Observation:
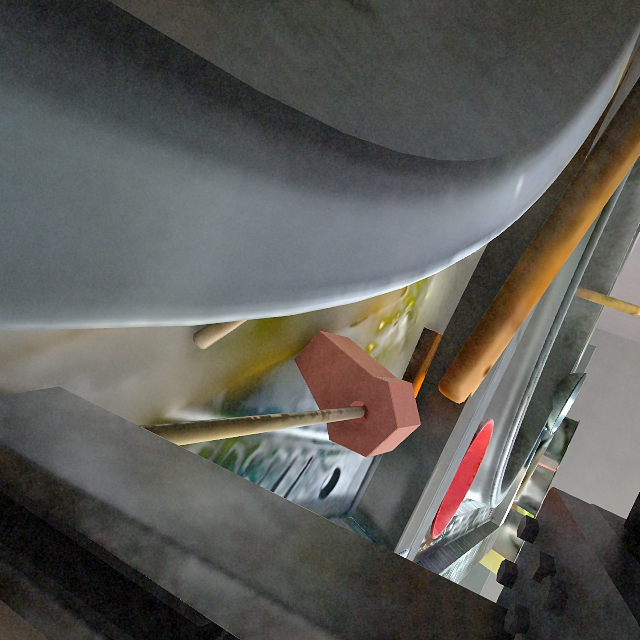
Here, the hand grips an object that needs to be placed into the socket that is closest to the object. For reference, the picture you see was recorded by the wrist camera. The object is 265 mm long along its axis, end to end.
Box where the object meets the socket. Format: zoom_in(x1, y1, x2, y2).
zoom_in(300, 380, 400, 480)
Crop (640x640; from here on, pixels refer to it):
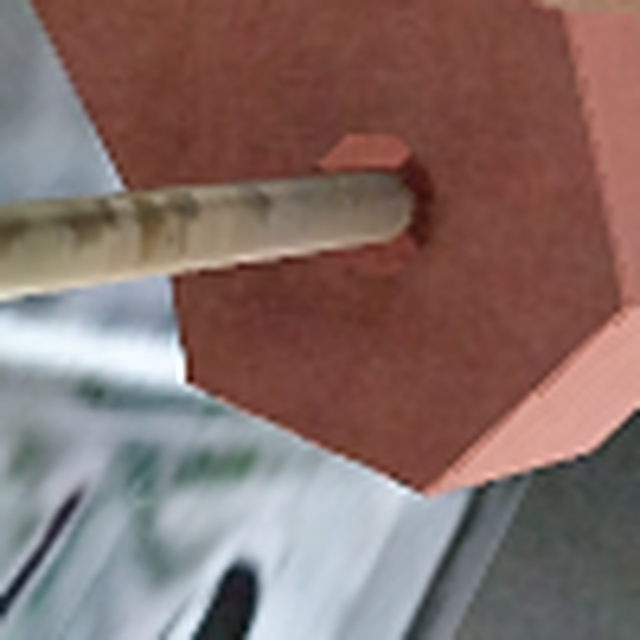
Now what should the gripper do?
It's lined up and straight, so guide it straight in.
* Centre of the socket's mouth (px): [370, 204]
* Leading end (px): [388, 204]
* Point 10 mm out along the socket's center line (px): [304, 209]
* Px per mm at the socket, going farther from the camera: 13.1
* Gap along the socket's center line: 0.5 mm
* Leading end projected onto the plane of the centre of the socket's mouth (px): [391, 204]
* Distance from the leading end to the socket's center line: 1.6 mm
